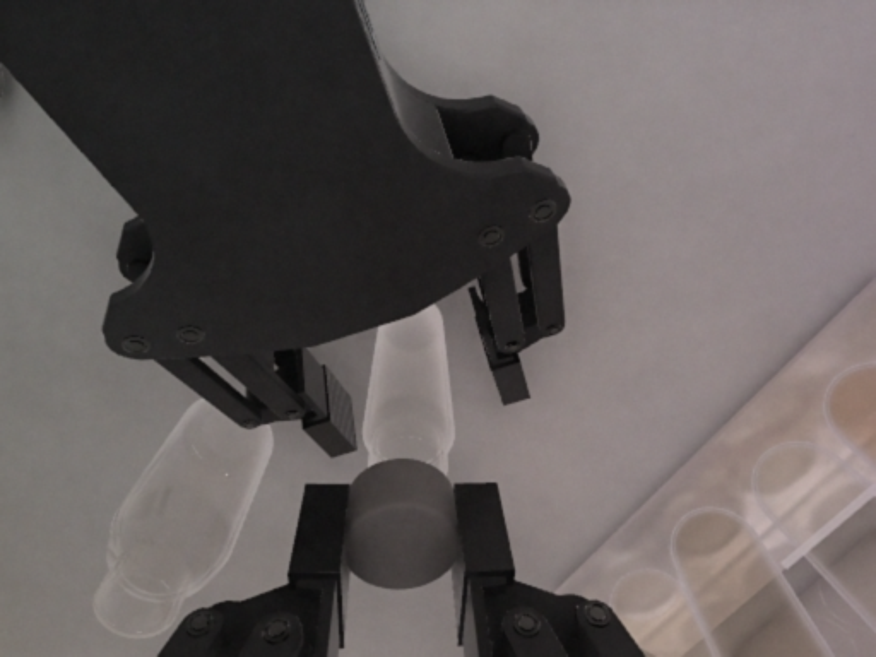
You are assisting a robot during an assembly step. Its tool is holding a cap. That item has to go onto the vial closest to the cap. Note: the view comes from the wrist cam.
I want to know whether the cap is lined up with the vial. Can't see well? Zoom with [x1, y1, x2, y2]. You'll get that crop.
[300, 420, 480, 600]
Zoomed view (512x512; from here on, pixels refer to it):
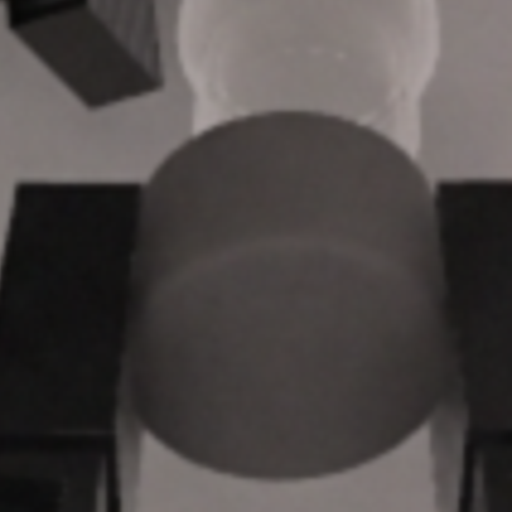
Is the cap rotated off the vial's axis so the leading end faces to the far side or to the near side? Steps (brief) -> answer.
If it were straight, the cap would be seen about 39° from end-on
It's seen about 43° from end-on
Its back end leans 43 - 39 = 4° to the far side, so its leading end points to the near side
Final answer: near side
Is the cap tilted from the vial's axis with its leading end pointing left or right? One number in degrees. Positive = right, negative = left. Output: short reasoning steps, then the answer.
Leading end at (286, 226)
10 mm back along its center line: (286, 342)
If it were straight, that would be at (283, 334)
The difference has a component of 3.1 px right
At about 16.42 px/mm, that's 3.1 / 16.42 = 0.2 mm
Its back end leans asin(0.2 / 10) = 1° that way, so its leading end points left
Final answer: -1
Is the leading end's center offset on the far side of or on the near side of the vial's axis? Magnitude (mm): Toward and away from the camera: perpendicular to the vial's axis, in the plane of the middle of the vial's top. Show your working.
Leading end at (286, 226), vial at (307, 145)
Gap along the axis ≈ 8.5 mm
Pushed straight on, it lands at (288, 148)
Its miss has a component of 2.9 px to the far side
Scale that way ≈ 11.64 px/mm
Offset = 2.9 / 11.64 = 0.2 mm
Final answer: 0.2 mm to the far side
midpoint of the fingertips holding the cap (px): (286, 278)
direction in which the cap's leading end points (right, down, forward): [-0.05, -0.45, 0.89]
